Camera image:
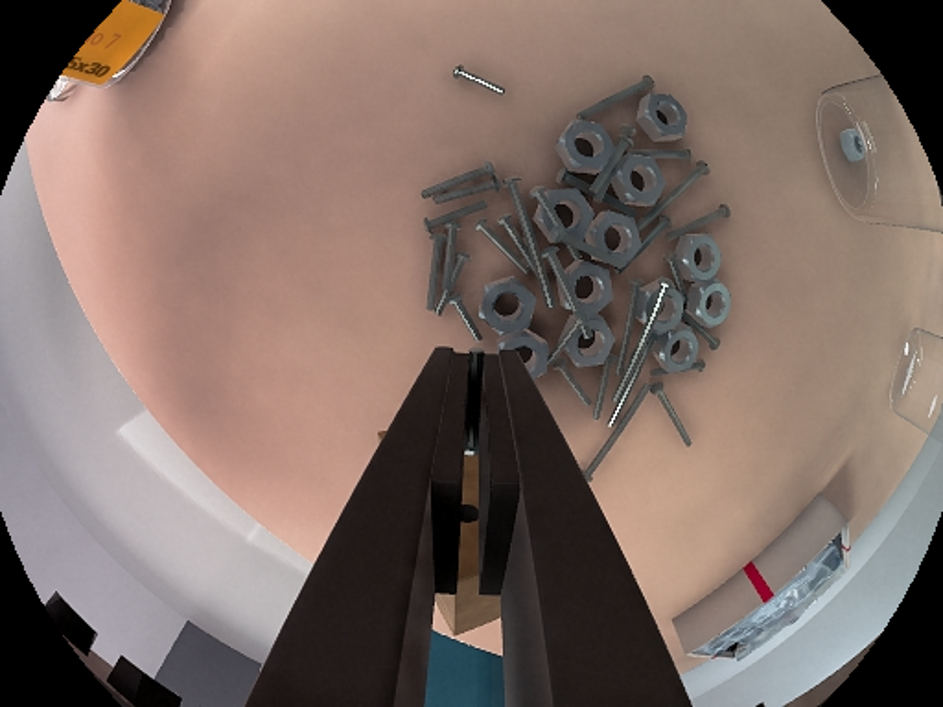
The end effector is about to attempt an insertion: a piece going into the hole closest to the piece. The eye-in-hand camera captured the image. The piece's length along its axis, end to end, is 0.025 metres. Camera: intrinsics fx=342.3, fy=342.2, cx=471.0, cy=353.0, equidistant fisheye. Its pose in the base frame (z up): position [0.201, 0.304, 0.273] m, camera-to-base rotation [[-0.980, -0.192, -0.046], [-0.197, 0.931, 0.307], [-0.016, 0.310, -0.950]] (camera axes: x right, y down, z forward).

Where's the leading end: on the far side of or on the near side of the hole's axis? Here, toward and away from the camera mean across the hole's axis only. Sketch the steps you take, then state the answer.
Leading end at [471, 452], hole at [466, 513]
Gap along the axis ≈ 21.7 mm
Pushed straight in, it lands at [467, 518]
Its miss has a component of 5.4 px to the near side
Scale that way ≈ 2.59 px/mm
Offset = 5.4 / 2.59 = 2.1 mm
Answer: Near side
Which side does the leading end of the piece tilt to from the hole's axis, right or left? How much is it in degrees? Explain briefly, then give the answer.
Leading end at [471, 452]
20 mm back along its center line: [475, 370]
If it were straight, that would be at [475, 371]
The difference has a component of 0.1 px right
At about 4.9 px/mm, that's 0.1 / 4.9 = 0.0 mm
Its rear end leans asin(0.0 / 20) = 0° that way
Answer: 0°
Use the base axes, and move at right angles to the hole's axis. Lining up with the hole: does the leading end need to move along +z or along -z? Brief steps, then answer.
Move right ≈ -0.3 mm, along [-0.99, -0.16, 0.01]
Move to the far side ≈ 2.1 mm, along [-0.01, 0.00, -1.00]
z: -0.3 × 0.01 + 2.1 × -1.0 = -2.1 mm
Answer: -z
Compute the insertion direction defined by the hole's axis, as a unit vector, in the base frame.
[-0.16, 0.99, 0.00]
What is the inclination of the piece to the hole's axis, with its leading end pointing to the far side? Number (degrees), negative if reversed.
-1
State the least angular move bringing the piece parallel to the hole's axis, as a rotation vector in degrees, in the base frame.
[-1, 0, 0]
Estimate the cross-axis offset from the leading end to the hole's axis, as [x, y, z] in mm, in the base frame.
[0.3, 0.0, -2.1]
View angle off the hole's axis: 45°
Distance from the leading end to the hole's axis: 2.1 mm
